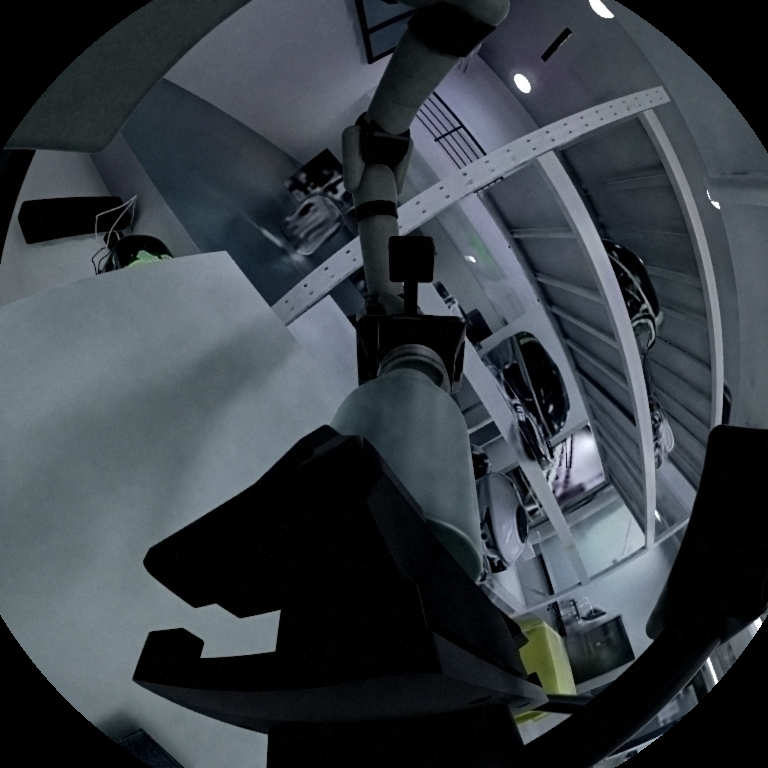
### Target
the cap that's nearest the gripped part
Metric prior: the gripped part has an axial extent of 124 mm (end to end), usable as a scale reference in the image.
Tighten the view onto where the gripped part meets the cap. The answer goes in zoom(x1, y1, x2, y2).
zoom(310, 310, 470, 470)
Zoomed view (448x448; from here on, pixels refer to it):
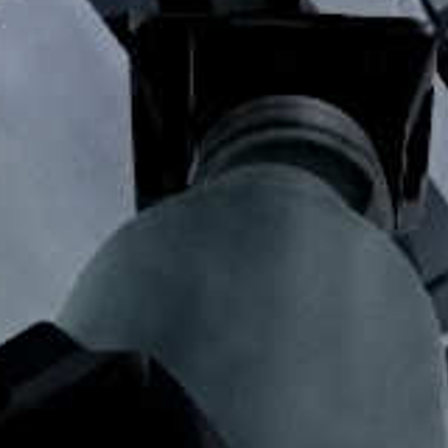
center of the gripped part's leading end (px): [269, 246]
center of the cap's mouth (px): [287, 230]
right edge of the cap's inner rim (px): [386, 229]
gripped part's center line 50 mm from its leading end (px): [248, 375]
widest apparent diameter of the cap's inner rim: 196 px
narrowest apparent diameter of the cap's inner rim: 177 px
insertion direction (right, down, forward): [0.07, -0.40, 0.91]
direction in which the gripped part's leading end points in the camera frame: [0.14, -0.44, 0.89]
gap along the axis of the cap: 5.1 mm
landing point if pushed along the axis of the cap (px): [269, 236]
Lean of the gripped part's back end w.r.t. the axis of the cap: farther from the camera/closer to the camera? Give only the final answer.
farther
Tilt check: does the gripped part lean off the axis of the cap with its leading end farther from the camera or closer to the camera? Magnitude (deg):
closer, 2°
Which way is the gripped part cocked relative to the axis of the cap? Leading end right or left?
right
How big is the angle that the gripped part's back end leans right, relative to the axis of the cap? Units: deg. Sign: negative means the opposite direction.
-4
